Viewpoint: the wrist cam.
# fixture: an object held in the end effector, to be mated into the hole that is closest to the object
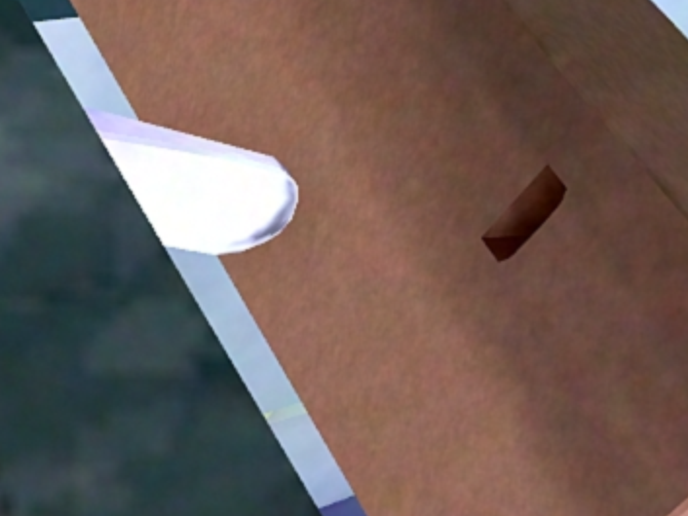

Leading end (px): x=280, y=215
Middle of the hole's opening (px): x=524, y=216
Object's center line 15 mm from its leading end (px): x=158, y=192
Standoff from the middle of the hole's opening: 30 mm
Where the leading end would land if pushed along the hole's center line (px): x=476, y=209
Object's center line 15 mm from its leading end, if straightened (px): x=155, y=219
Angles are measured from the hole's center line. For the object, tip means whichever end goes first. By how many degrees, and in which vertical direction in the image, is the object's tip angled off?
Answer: 8° down
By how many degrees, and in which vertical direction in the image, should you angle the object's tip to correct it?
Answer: 8° up
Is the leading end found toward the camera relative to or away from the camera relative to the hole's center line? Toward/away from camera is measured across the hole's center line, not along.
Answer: Away
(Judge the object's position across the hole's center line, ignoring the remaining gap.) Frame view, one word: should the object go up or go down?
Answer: down
